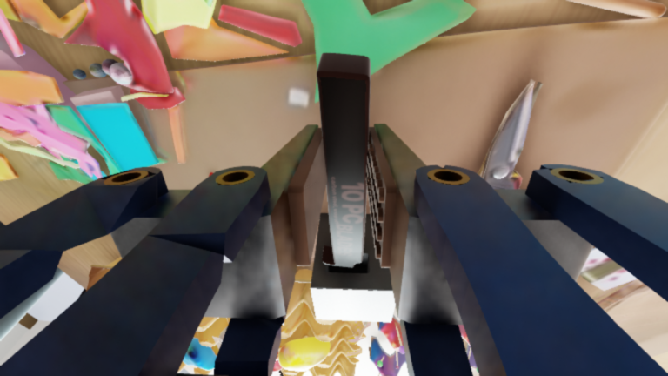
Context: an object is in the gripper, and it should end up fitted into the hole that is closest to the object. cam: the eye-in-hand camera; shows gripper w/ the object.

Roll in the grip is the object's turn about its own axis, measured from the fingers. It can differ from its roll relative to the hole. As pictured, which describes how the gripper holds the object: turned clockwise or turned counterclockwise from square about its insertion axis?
It's held turned clockwise from square.
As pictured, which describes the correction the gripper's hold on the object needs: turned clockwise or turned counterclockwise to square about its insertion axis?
It needs to be turned counterclockwise.
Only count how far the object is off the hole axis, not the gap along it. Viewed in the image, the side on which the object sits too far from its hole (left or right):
Left
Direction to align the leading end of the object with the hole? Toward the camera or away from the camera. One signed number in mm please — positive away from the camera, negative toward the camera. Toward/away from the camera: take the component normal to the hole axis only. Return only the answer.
-0.2
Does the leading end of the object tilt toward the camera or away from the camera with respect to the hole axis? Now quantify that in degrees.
Away, 10°
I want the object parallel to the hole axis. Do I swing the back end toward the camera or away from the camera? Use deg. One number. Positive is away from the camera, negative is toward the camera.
10
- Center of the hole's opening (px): [347, 262]
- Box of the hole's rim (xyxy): [324, 252, 369, 273]
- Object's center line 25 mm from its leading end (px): [342, 241]
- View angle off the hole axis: 33°
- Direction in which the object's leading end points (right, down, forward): [0.04, 0.63, 0.78]
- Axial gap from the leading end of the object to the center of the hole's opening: 3.9 mm
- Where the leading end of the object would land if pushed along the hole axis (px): [343, 262]
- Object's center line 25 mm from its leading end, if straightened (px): [342, 235]
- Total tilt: 11°
